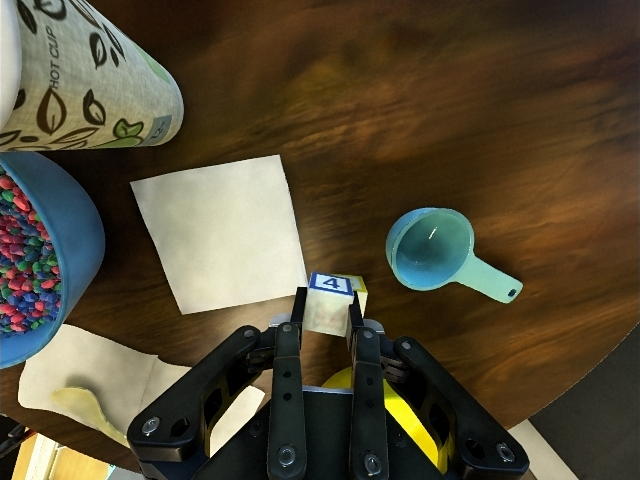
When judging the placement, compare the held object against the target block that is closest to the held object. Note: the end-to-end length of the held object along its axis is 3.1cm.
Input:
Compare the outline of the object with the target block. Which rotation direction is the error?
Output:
Clockwise
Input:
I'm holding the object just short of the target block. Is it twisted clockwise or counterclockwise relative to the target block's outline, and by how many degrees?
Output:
Clockwise, 4.0 degrees.
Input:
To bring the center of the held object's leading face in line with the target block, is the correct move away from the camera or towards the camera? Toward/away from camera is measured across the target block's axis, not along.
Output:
away
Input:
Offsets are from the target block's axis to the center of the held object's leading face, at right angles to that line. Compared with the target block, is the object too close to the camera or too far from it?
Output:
Too close
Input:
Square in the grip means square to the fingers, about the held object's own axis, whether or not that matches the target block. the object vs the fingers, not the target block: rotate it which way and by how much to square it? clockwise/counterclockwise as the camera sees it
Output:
counterclockwise, 6.0°
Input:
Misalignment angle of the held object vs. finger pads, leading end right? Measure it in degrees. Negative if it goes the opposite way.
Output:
0.4
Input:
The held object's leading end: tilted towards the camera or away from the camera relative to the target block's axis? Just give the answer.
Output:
away
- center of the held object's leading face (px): (327, 292)
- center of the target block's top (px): (346, 307)
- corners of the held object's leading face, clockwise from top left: (311, 271), (350, 277), (342, 313), (305, 307)
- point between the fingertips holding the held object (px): (326, 299)
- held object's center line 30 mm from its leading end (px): (327, 312)
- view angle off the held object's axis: 24.8°
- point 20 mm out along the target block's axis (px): (349, 323)
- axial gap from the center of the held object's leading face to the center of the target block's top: 2 mm
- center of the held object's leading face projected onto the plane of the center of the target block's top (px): (327, 291)
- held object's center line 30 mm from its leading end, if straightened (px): (329, 315)
